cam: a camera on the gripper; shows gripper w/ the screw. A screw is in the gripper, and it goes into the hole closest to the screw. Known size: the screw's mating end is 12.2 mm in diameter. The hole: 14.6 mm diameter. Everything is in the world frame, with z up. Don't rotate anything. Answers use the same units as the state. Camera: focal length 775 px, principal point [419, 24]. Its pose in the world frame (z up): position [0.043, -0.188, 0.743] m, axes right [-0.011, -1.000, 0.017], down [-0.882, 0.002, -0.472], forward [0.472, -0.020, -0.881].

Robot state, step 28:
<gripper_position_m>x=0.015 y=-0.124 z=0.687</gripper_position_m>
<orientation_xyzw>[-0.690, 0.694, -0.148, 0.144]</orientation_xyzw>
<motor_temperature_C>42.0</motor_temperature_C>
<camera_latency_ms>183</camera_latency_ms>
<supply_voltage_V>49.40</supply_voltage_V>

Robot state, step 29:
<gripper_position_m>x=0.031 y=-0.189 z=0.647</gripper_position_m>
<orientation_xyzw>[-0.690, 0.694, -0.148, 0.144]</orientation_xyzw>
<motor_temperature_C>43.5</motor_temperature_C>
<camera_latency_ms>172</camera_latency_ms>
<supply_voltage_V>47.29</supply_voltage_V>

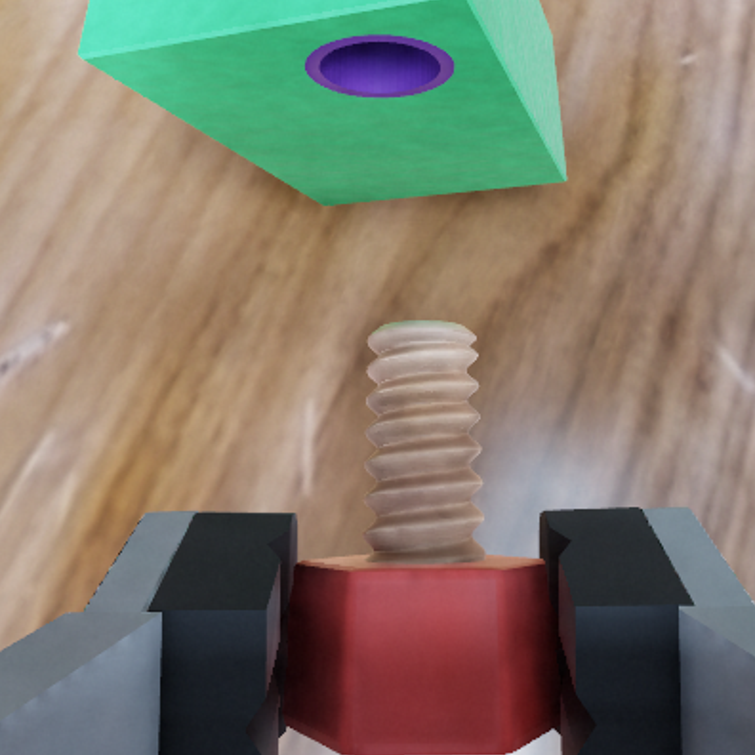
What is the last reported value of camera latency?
172 ms
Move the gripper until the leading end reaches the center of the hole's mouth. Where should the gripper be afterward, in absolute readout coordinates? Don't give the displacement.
x=0.060 y=-0.184 z=0.655
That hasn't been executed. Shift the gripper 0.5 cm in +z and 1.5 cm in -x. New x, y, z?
x=0.016 y=-0.189 z=0.652
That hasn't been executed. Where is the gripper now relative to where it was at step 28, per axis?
x=0.016 y=-0.065 z=-0.040
